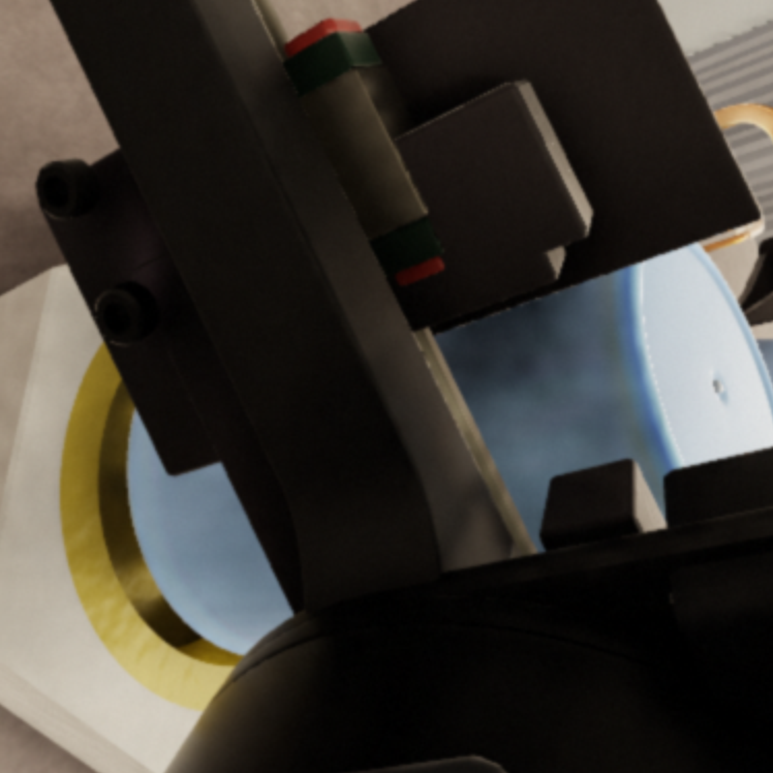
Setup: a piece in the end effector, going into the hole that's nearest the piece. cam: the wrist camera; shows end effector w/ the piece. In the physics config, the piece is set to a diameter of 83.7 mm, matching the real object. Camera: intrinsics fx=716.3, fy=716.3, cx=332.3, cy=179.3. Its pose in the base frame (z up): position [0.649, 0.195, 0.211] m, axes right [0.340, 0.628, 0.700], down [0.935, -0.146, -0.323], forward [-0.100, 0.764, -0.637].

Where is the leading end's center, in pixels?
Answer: (276, 456)
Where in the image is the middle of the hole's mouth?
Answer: (255, 463)
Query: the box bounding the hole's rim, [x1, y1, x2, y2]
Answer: [98, 295, 370, 665]
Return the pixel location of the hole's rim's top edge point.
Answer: (244, 296)
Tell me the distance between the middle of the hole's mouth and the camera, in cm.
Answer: 19.9 cm
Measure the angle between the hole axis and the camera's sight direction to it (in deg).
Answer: 39 deg
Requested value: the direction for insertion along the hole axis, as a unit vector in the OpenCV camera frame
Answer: [-0.70, 0.32, 0.64]
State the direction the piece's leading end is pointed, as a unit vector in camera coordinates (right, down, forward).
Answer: [-0.70, 0.34, 0.63]
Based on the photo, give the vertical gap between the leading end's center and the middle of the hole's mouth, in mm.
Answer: 8.7 mm
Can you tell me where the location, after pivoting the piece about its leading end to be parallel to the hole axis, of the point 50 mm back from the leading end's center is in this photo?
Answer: (435, 437)
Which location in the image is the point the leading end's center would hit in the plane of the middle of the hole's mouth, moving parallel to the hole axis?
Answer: (254, 459)
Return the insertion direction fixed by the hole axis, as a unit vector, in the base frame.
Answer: [0.00, 0.00, -1.00]
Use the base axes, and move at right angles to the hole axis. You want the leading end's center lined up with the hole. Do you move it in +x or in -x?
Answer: +x
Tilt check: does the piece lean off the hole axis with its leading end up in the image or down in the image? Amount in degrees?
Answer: Down, 1 deg
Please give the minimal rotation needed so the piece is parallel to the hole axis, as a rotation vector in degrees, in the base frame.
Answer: [0, 1, 0]
